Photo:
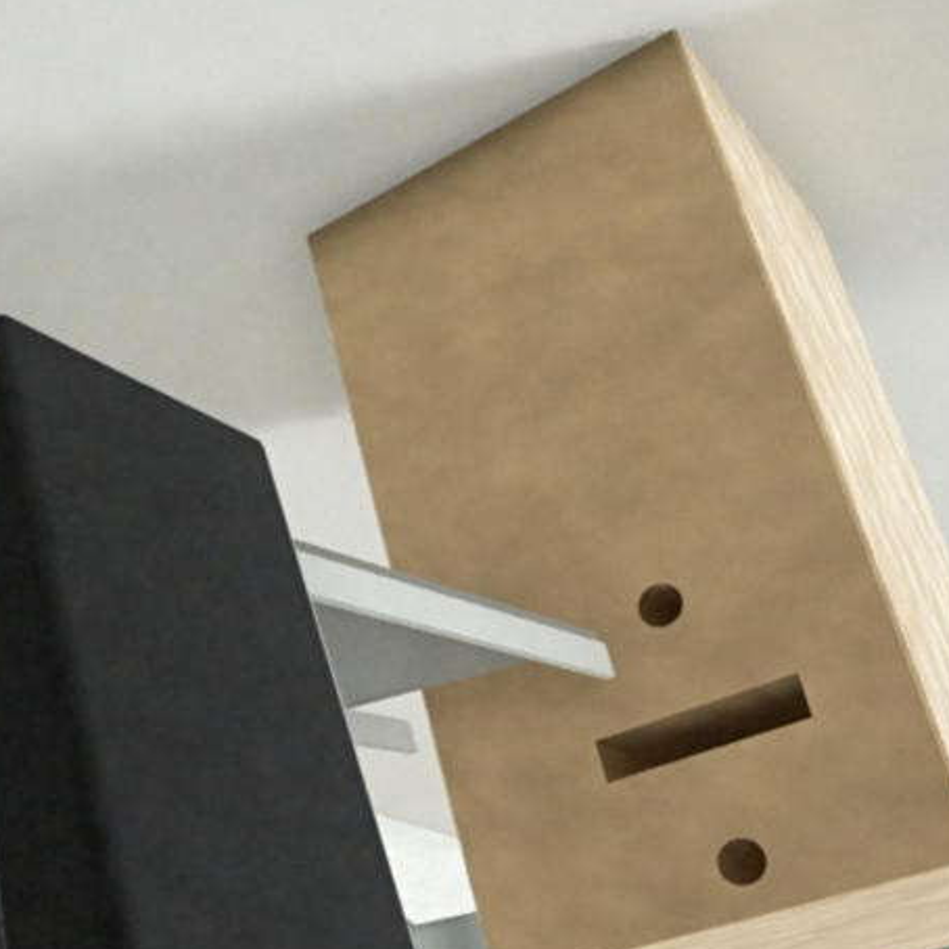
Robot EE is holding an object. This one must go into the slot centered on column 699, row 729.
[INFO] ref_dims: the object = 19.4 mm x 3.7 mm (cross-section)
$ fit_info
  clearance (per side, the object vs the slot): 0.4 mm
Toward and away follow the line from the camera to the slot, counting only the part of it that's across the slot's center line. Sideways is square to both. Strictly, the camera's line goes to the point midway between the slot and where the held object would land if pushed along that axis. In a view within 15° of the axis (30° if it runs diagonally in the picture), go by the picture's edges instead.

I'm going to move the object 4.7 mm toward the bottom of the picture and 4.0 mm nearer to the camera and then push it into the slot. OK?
No. That move goes the wrong way. Tilt the object's tail end 5.2 degrees toward the top of the picture, pivoting on its leading end. Shift the object 4.7 mm toward the top of the picture and 4.0 mm nearer to the camera. Then guide it straight in.
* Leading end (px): (502, 696)
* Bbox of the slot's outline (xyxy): [594, 672, 813, 783]
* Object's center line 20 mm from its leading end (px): (376, 667)
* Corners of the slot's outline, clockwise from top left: (594, 741), (797, 672), (813, 717), (607, 783)
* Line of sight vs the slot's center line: 20.7 degrees
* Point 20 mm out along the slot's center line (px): (622, 691)
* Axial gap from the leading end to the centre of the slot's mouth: 31.9 mm
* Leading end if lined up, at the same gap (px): (569, 664)
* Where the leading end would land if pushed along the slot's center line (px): (640, 756)
